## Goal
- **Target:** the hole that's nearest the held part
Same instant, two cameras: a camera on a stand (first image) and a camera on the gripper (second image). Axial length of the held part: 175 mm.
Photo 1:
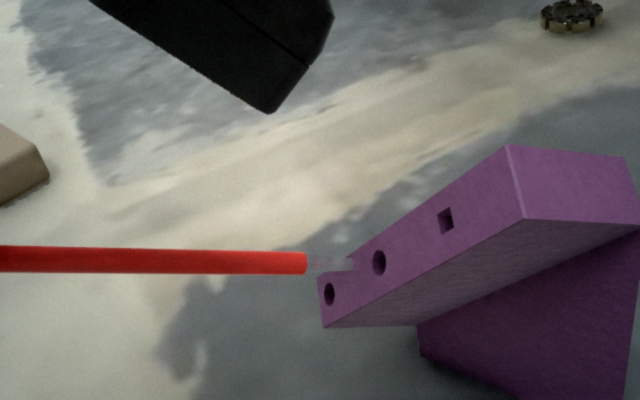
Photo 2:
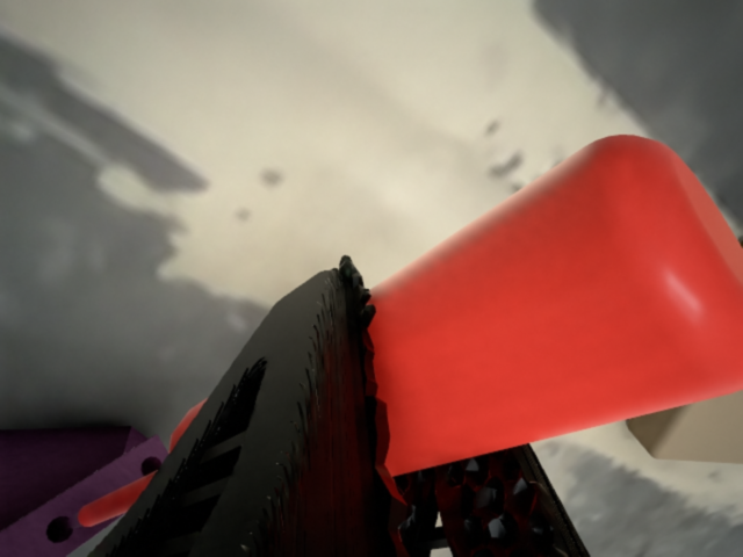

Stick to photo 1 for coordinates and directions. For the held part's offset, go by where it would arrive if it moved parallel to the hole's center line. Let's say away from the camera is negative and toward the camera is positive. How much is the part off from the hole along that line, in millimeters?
-1.7 mm
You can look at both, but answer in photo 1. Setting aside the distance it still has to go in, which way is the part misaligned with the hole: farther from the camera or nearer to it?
Farther
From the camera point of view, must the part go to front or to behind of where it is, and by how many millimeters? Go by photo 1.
To front, 1.7 mm
